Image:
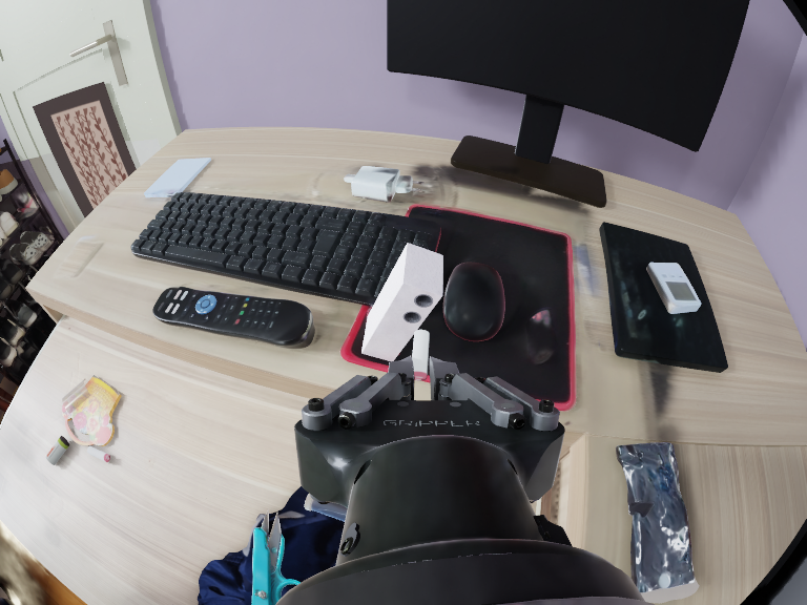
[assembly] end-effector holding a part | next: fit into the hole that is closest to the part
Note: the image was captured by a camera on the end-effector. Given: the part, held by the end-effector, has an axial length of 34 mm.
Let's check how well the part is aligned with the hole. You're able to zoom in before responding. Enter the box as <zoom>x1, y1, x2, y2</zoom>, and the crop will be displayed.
<zoom>360, 240, 490, 370</zoom>
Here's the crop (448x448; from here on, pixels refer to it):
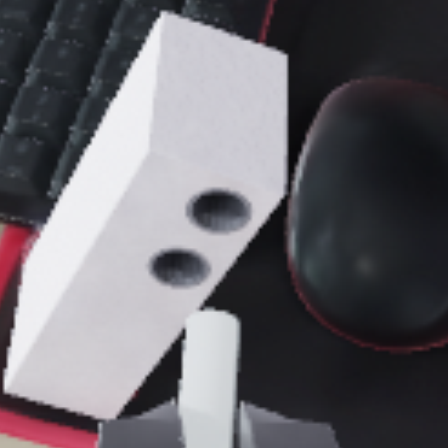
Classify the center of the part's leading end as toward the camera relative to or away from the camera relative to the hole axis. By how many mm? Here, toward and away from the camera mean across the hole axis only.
0.2 mm away
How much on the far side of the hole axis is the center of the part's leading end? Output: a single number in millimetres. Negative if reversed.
0.2
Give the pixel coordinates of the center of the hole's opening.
(219, 211)
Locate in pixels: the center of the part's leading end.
(213, 317)
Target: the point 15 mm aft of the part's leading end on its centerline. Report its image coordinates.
(208, 389)
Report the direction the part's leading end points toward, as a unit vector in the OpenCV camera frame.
[0.09, -0.83, 0.55]
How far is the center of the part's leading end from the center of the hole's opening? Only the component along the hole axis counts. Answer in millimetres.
25.8 mm
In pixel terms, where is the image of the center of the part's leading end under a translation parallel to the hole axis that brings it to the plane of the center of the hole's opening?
(219, 212)
